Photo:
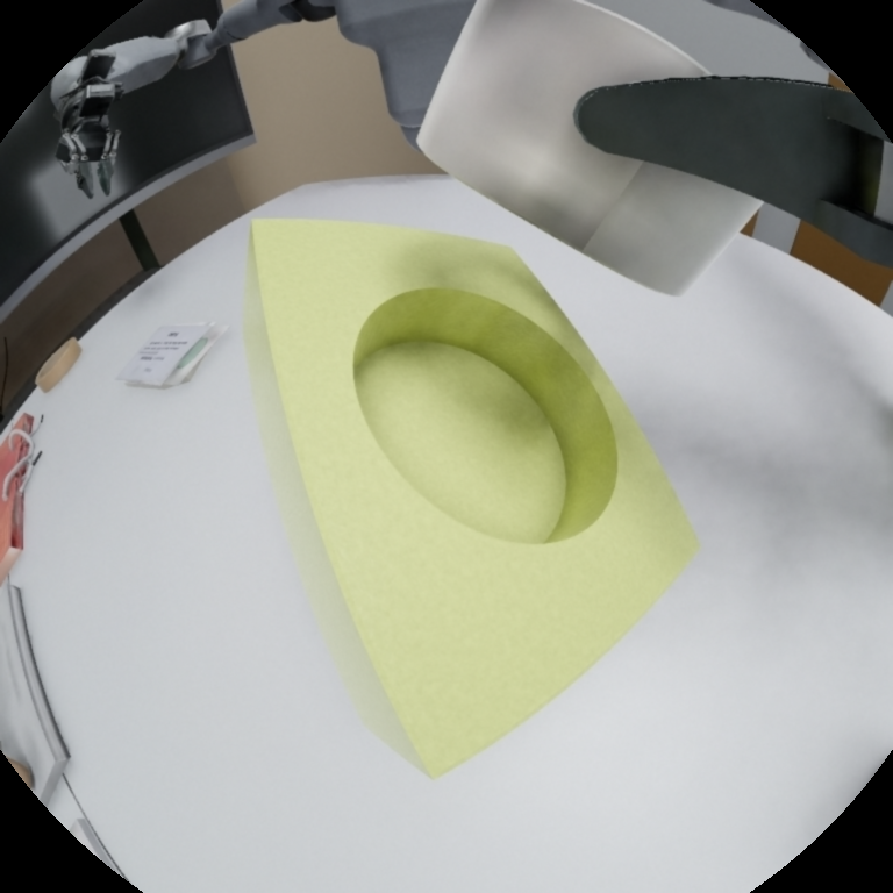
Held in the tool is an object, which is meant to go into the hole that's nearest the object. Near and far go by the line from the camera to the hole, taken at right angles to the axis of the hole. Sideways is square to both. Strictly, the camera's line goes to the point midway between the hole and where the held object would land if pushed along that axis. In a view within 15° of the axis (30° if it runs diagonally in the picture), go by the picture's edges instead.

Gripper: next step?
Tilt the object's tail end 4° right, pivoting on its leading end. Shift the object 15.5 mm right and 21.7 mm toward the camera. Then guide it straight in.

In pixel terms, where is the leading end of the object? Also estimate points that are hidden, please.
[562, 197]

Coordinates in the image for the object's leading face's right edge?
[684, 287]

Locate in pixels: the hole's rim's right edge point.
[616, 481]

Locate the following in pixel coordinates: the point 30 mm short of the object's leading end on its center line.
[633, 83]

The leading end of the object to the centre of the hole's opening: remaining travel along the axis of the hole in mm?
34.2 mm

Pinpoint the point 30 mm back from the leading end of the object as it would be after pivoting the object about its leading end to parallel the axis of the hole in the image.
[643, 90]

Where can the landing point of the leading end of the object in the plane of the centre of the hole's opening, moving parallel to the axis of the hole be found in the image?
[484, 308]

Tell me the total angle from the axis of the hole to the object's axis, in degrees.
4°
